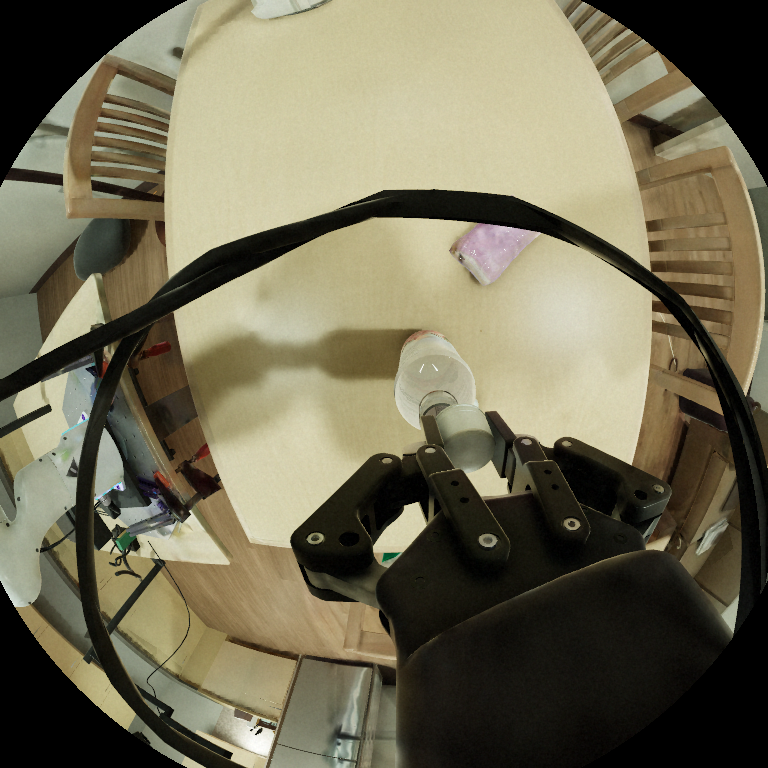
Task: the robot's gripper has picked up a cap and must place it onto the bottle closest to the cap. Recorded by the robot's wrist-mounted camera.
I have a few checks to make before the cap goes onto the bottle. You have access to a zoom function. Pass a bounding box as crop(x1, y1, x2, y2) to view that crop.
crop(410, 360, 530, 480)
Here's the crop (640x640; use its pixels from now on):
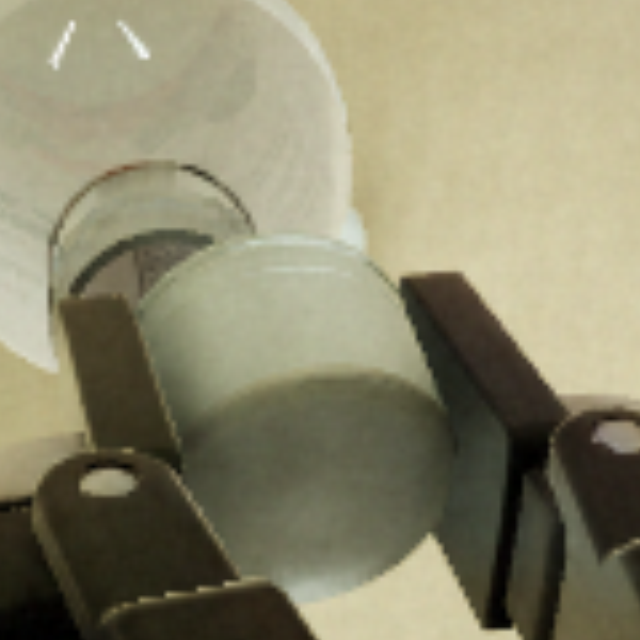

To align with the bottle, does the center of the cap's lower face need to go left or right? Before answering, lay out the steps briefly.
Leading end at [262, 354], bottle at [167, 332]
Gap along the axis ≈ 9.8 mm
Pushed straight on, it lands at [250, 318]
Its miss has a component of 84.6 px right
Scale that way ≈ 8.83 px/mm
Offset = 84.6 / 8.83 = 9.6 mm
So: Left

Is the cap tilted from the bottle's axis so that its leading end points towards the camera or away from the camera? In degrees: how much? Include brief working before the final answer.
If it were straight, the cap would be seen about 27° from end-on
It's seen about 39° from end-on
Its back end leans 39 - 27 = 12° away from the camera, so its leading end points towards the camera
So: 12° towards

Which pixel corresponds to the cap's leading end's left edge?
[118, 394]

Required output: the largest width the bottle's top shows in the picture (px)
222

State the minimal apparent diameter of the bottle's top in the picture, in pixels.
199

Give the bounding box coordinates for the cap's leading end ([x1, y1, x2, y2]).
[114, 228, 405, 468]

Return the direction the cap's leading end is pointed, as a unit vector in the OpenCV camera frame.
[0.01, -0.48, 0.88]

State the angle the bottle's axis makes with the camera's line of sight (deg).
25
